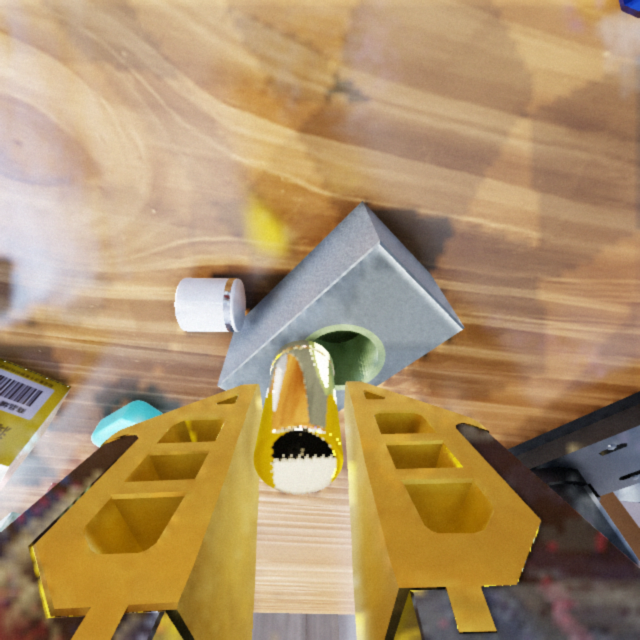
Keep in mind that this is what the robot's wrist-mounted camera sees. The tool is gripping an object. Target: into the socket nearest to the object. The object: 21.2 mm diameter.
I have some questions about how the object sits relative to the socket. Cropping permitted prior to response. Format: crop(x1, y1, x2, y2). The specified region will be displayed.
crop(180, 230, 460, 510)
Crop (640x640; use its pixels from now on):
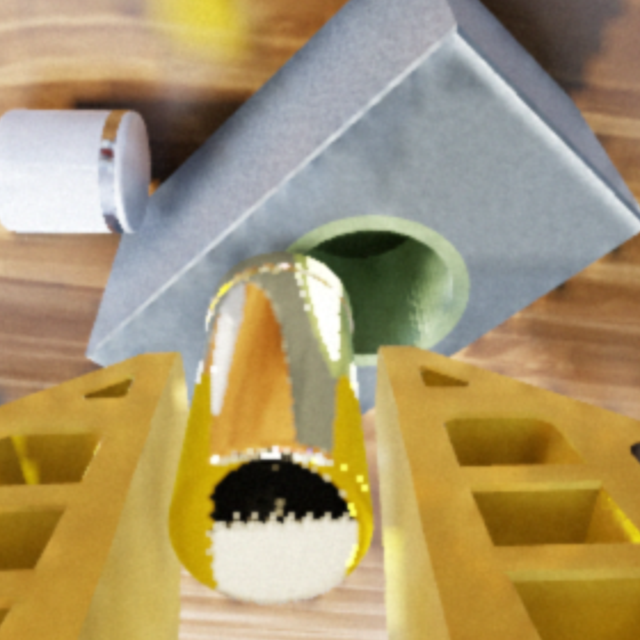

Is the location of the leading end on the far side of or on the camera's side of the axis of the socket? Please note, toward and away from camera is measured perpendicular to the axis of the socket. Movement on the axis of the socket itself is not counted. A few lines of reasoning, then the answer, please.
Leading end at (280, 315), socket at (368, 296)
Gap along the axis ≈ 4.3 mm
Pushed straight in, it lands at (280, 295)
Its miss has a component of 4.8 px towards the camera
Scale that way ≈ 4.79 px/mm
Offset = 4.8 / 4.79 = 1.0 mm
Final answer: Camera's side

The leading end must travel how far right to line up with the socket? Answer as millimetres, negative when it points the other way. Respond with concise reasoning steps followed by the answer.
Leading end at (280, 315), socket at (368, 296)
Gap along the axis ≈ 4.3 mm
Pushed straight in, it lands at (280, 295)
Its miss has a component of 87.4 px left
Scale that way ≈ 6.49 px/mm
Offset = 87.4 / 6.49 = 13.5 mm
Final answer: 13.5

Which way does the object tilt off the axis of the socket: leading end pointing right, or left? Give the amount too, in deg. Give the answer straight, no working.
1° left

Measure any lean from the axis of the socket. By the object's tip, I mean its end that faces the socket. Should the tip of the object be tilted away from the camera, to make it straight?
No

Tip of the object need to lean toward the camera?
Yes

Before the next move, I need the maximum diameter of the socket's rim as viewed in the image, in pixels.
169

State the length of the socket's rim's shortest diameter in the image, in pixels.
124

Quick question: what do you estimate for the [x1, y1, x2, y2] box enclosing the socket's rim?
[283, 230, 452, 355]

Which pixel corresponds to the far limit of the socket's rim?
(367, 355)

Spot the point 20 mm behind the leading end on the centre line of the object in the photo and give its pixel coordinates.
(277, 399)

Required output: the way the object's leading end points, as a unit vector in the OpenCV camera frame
[-0.03, -0.39, 0.92]

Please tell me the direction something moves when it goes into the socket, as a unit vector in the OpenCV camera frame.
[-0.02, -0.59, 0.81]

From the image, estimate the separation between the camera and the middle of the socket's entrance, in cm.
11.6 cm
